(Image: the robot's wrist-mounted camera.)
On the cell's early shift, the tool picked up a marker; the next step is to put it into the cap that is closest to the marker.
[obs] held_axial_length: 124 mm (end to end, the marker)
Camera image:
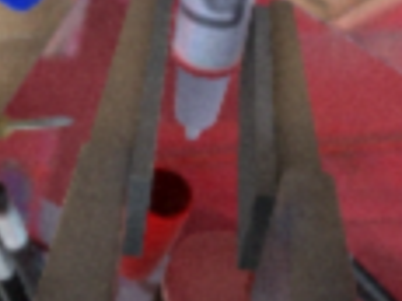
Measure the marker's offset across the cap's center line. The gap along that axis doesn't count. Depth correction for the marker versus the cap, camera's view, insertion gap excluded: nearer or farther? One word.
farther
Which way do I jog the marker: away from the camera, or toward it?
away
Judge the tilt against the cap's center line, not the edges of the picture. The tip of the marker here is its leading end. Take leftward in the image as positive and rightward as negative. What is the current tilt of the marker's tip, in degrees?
-9°
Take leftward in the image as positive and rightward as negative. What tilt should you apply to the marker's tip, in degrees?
9°
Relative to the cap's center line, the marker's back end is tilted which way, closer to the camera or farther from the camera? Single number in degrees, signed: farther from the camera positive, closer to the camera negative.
2
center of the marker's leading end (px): [191, 136]
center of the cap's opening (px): [163, 192]
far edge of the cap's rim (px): [172, 172]
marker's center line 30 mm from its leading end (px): [212, 34]
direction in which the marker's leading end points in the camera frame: [-0.13, 0.75, 0.65]
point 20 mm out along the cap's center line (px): [184, 144]
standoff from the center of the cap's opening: 29.7 mm
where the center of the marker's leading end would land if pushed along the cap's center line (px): [159, 209]
